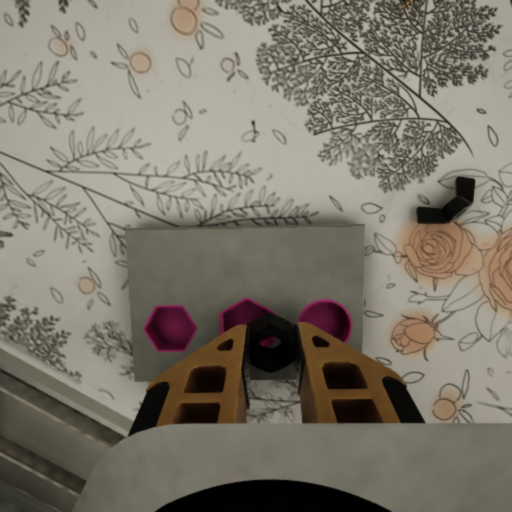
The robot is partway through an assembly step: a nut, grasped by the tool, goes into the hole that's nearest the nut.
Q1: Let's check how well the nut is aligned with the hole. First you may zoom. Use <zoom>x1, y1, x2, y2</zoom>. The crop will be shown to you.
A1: <zoom>210, 250, 360, 400</zoom>
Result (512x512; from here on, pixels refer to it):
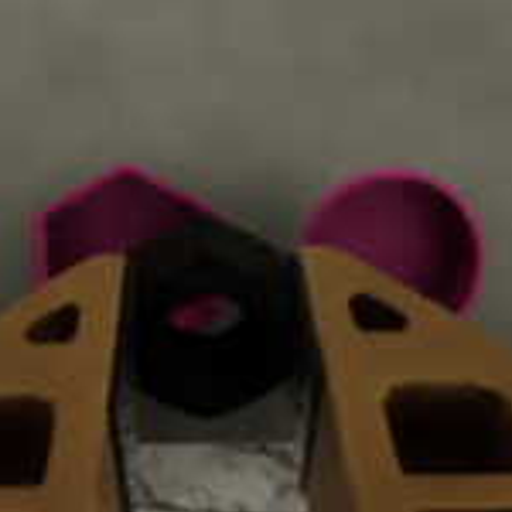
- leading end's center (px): [203, 289]
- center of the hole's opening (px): [127, 264]
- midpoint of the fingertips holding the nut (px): [204, 267]
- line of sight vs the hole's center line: 19°
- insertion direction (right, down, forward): [0.01, -0.11, 0.99]
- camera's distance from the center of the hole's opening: 13.7 cm
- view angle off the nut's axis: 31°
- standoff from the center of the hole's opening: 9.4 mm
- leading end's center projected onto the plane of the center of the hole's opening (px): [201, 262]
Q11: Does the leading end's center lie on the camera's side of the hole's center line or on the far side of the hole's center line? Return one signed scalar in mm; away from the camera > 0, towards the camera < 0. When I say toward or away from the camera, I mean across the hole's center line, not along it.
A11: -0.4
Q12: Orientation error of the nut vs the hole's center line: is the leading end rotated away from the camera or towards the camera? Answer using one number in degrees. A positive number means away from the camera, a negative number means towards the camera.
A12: -11
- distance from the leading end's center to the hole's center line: 8.9 mm
